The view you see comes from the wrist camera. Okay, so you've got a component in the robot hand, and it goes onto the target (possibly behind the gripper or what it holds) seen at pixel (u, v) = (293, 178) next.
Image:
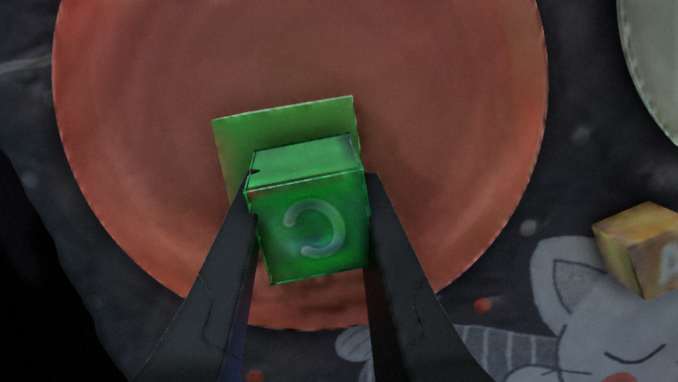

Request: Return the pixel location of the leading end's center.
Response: (311, 183)
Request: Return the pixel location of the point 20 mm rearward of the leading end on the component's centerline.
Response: (313, 210)
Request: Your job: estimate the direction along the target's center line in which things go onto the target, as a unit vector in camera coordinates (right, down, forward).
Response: [0.02, -0.26, 0.97]
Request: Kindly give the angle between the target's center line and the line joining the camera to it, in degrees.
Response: 15°
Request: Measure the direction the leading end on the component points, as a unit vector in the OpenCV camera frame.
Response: [-0.09, -0.42, 0.90]
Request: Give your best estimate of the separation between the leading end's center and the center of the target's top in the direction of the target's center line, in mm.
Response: 5.6 mm
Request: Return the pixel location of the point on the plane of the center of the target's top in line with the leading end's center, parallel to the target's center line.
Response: (312, 179)
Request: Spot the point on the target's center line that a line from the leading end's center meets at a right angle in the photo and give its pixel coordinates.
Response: (291, 182)
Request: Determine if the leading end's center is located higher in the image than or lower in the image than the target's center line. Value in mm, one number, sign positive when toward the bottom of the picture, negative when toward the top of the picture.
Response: 0.2
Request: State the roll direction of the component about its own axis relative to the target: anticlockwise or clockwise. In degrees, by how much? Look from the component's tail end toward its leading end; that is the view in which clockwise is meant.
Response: anticlockwise, 1°
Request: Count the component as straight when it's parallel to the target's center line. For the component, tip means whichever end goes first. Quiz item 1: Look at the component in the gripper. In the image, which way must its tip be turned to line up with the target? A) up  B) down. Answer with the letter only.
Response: B
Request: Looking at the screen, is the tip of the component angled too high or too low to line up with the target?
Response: Too high
